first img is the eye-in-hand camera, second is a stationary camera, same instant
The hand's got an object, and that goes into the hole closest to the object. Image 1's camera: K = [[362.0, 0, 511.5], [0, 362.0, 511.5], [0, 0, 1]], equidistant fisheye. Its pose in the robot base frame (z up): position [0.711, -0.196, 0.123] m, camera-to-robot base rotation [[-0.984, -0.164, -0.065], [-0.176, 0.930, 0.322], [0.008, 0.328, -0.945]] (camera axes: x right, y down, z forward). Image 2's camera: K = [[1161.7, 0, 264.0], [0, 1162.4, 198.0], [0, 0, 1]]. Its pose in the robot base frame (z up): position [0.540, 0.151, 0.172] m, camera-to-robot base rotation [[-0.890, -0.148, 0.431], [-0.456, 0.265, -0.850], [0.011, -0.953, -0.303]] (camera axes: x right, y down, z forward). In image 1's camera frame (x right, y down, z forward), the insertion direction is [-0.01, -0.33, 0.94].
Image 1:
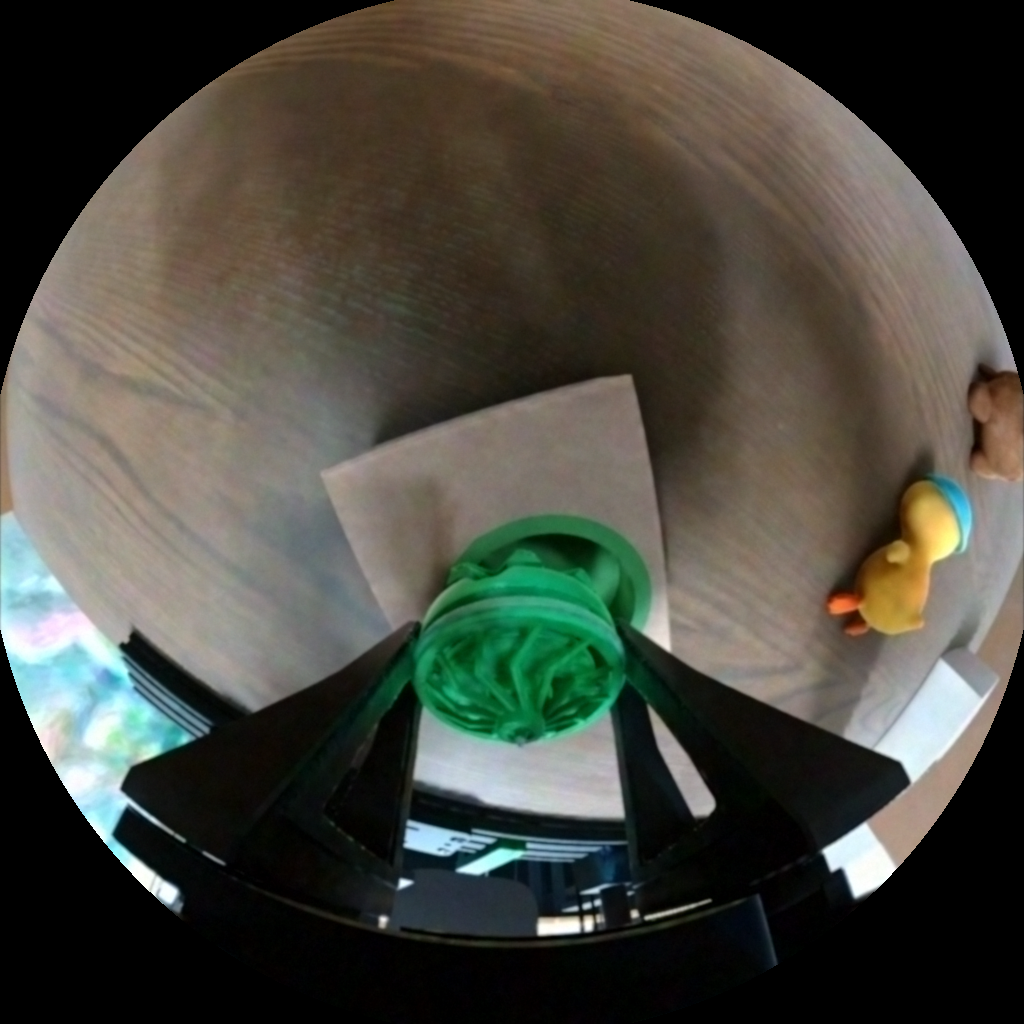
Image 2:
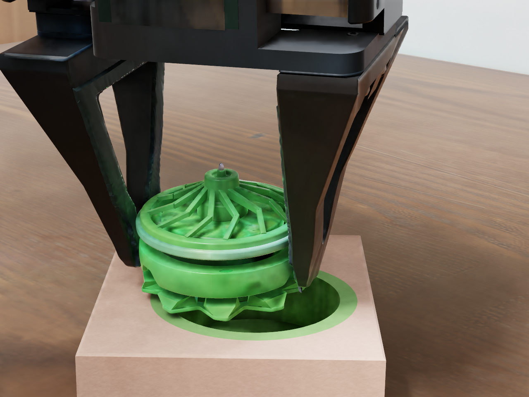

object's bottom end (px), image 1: [516, 625]
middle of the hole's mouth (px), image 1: [548, 615]
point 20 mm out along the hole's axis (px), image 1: [555, 662]
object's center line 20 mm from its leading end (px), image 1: [518, 680]
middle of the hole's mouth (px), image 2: [253, 296]
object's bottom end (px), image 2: [224, 282]
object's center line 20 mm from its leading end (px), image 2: [222, 221]
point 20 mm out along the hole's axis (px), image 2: [254, 234]
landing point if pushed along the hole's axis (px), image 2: [224, 293]
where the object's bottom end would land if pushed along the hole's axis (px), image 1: [516, 617]

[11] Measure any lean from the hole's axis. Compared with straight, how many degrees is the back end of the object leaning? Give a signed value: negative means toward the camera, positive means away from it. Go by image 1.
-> +5°

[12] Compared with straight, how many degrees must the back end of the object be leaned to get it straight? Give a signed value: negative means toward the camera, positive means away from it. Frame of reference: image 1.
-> -5°
